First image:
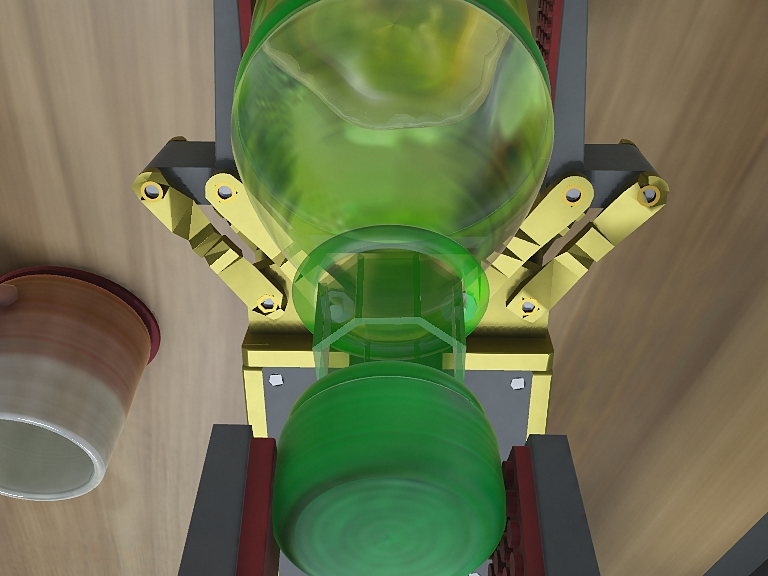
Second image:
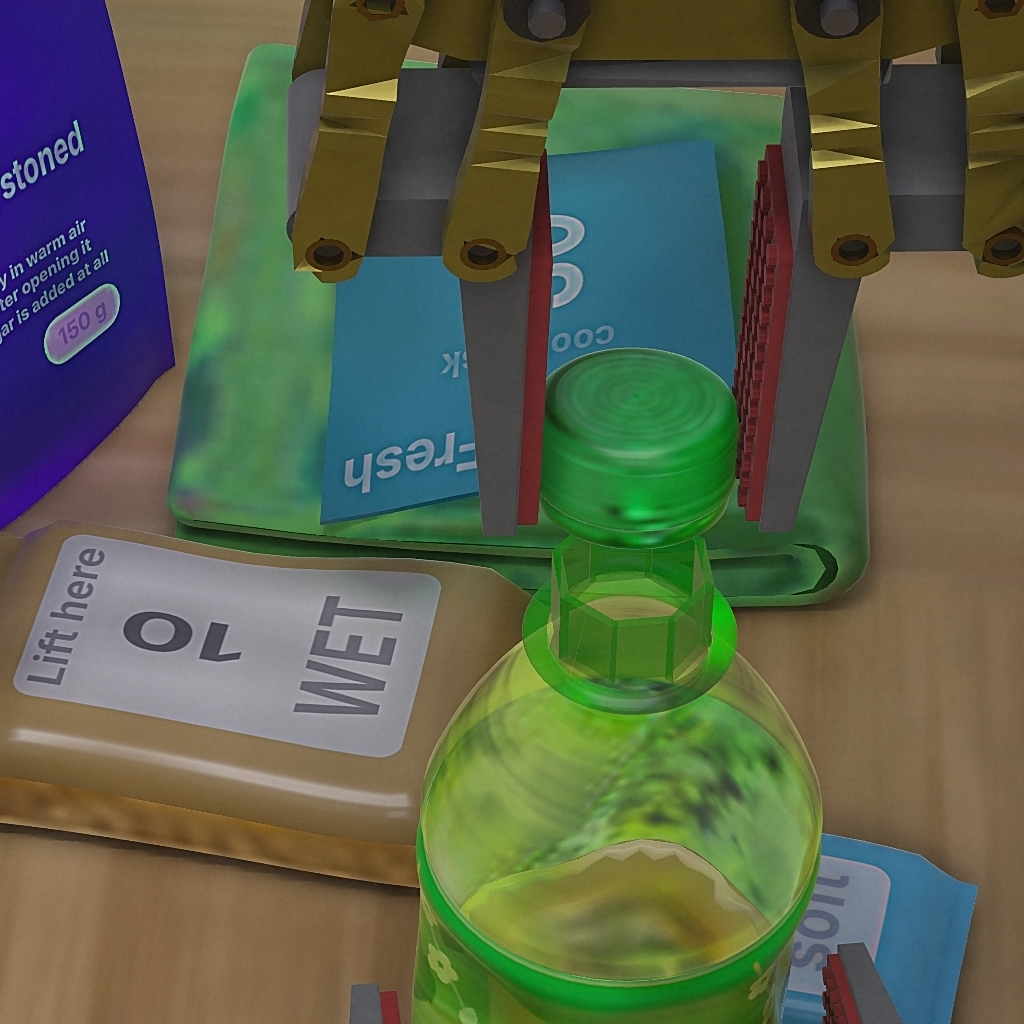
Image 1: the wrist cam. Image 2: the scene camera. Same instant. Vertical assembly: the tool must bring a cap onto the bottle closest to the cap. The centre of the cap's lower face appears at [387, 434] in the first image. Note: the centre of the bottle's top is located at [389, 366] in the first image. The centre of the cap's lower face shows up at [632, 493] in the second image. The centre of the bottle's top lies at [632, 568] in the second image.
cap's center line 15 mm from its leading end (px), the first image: [388, 523]
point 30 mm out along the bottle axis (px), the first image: [388, 554]
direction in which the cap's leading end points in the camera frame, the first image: [-0.01, -0.60, 0.80]
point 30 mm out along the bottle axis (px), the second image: [639, 423]
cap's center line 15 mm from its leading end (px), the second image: [635, 408]
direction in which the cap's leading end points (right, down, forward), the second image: [-0.01, 0.81, 0.58]
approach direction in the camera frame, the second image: [-0.01, 0.69, 0.72]
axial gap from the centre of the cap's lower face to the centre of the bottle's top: 0.0134 m
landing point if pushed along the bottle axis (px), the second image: [629, 557]
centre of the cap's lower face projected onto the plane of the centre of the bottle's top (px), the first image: [388, 357]
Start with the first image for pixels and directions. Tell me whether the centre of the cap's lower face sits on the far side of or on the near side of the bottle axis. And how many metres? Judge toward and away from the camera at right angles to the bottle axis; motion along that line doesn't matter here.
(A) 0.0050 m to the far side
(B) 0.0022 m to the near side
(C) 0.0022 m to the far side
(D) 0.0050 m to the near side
B
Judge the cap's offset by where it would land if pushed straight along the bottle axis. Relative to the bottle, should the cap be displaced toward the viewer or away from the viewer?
Away from the viewer
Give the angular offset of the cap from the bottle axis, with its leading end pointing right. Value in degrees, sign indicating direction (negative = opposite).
-1
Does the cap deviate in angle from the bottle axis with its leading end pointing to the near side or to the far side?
far side
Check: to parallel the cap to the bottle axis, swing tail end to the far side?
yes
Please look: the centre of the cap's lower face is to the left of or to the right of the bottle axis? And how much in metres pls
left, 0.0003 m
